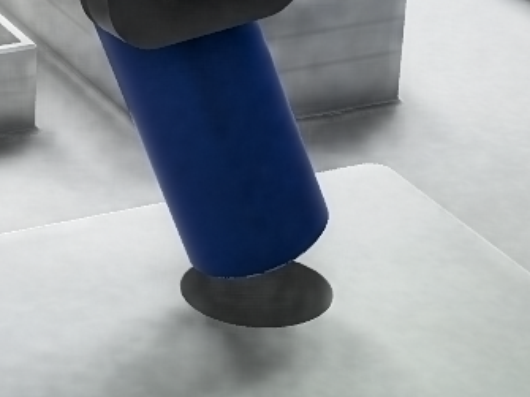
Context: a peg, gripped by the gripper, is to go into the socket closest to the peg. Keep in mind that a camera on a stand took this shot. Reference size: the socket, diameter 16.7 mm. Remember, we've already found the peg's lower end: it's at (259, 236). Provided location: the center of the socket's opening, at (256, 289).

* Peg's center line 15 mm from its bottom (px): (215, 122)
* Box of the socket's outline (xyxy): [181, 253, 332, 326]
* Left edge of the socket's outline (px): (180, 283)
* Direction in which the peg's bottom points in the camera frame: [0.35, 0.83, 0.43]
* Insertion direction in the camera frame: [-0.02, 0.92, 0.40]
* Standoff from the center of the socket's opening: 8.1 mm
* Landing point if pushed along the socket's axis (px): (254, 302)
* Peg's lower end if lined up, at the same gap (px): (260, 224)
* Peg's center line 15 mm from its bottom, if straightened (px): (267, 111)
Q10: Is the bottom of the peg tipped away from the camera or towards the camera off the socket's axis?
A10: Away
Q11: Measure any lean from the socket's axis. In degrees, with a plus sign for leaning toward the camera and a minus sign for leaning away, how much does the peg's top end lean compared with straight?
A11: +6°
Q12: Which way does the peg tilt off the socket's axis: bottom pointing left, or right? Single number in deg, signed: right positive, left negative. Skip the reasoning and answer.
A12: 21
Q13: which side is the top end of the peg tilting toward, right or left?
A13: left
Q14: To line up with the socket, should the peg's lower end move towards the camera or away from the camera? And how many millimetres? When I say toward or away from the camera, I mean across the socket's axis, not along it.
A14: 3.0 mm away
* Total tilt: 22°
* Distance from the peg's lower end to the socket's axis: 3.0 mm
